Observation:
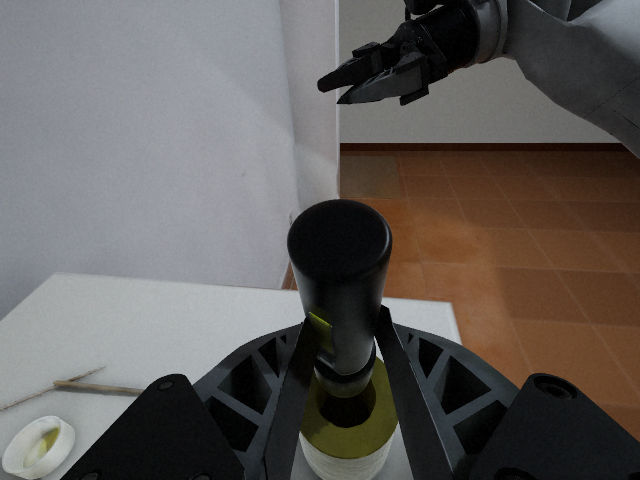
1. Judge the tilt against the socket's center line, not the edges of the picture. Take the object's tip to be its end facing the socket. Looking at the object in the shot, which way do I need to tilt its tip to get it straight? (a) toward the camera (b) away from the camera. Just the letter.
a

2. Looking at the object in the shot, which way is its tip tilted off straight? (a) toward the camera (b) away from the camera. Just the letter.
b

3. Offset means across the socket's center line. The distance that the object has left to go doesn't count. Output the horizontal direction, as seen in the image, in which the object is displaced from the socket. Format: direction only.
left

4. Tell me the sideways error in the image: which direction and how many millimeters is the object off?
Left, 1 mm

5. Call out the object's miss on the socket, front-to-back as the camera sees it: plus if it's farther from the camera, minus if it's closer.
+11 mm
